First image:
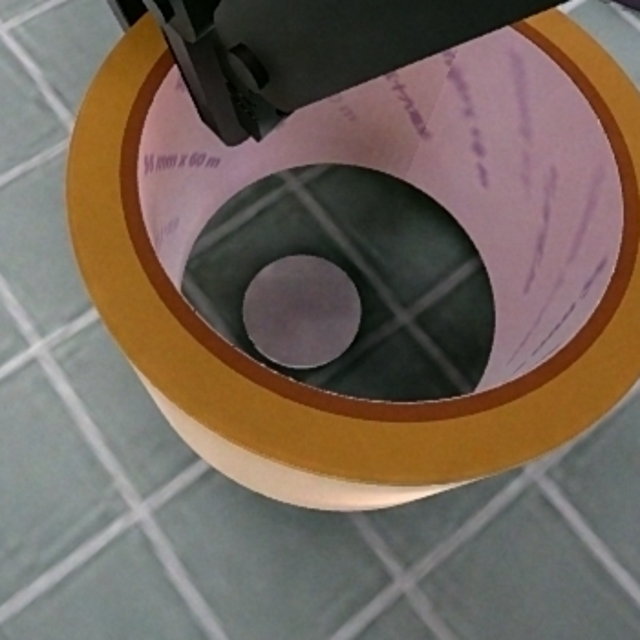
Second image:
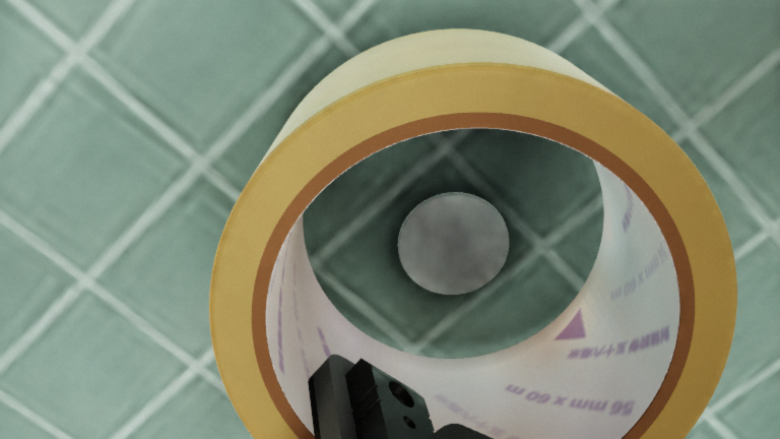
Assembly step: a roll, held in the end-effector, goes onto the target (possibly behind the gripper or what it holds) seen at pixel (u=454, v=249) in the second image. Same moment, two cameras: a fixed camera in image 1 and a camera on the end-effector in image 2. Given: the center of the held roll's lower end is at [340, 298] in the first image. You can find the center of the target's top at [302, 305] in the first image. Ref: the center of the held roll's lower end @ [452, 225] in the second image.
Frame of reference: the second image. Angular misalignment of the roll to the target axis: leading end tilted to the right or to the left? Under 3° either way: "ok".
ok
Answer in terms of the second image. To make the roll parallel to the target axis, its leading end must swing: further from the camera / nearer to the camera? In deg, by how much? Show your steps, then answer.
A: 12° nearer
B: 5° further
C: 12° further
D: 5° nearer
If it were straight, the roll would be seen about 25° from end-on
It's seen about 20° from end-on
Its tail end leans 25 - 20 = 5° nearer to the camera, so its leading end points further from the camera
Final answer: D
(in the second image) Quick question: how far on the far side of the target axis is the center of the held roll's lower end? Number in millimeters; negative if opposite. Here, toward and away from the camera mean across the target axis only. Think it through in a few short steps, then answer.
The second image: leading end at [452, 225], target at [454, 249]
The first image: leading end at [340, 298], target at [302, 305]
Let g be the gap along the axis, d the offset away from the second image's camera, and s the offset to the right in the second image
s ≈ 0.9 mm
In the second image it looks -5.8 mm out along the axis: 0.45 g + 0.89 d = -5.8
In the first image it looks 8.9 mm across the axis (right is positive): -0.99 d + 0.11 s = 8.9
Solving: g = 4.7 mm, d = -8.9 mm
Final answer: -8.9
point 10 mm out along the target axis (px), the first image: [302, 290]
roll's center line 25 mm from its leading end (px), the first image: [357, 249]
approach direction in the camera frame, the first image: [-0.01, 0.33, 0.94]
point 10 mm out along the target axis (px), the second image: [458, 267]
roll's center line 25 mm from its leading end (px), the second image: [459, 265]
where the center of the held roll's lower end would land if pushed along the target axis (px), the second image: [450, 218]
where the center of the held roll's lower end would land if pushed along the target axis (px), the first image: [339, 305]
